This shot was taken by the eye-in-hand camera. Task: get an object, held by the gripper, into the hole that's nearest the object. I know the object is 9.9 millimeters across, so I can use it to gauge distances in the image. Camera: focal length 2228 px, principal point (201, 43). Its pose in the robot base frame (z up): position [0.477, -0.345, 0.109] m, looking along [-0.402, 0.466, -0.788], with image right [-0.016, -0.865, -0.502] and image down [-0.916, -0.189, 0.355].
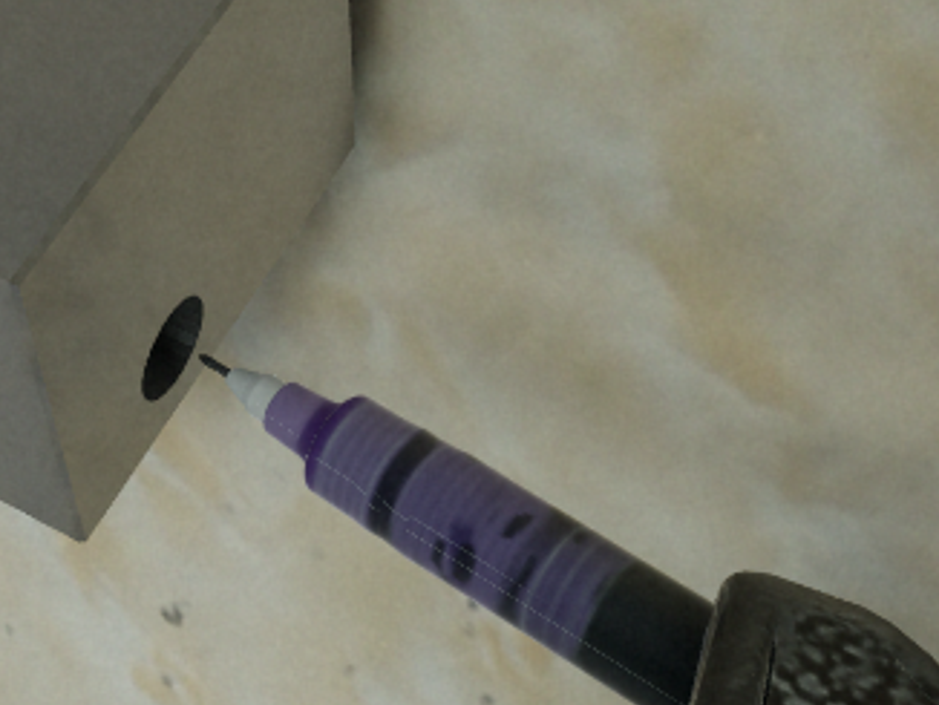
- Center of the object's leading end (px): (199, 355)
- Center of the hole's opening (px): (173, 348)
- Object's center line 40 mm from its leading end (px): (593, 602)
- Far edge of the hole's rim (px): (190, 356)
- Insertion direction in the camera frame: [-0.85, -0.36, 0.38]
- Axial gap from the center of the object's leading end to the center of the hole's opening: 6 mm
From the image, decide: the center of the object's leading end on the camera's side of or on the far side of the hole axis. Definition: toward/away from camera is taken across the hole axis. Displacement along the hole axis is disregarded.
Camera's side
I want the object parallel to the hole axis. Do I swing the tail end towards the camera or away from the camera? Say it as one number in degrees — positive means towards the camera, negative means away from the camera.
-6
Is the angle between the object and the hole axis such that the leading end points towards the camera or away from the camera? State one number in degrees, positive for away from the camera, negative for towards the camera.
6
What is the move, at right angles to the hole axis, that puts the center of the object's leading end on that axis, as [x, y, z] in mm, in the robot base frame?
[-5.5, 1.1, -6.2]
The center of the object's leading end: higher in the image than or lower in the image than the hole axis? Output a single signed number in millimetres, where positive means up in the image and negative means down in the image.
0
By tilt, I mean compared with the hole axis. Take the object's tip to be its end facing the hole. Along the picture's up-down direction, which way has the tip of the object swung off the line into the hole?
Upward
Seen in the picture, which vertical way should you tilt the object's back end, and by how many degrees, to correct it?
Up, 6°
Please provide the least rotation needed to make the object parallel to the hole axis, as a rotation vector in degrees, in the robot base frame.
[8, -2, 0]
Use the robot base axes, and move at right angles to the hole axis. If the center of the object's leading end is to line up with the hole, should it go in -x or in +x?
-x
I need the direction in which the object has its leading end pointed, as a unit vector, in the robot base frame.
[0.19, 0.97, -0.15]
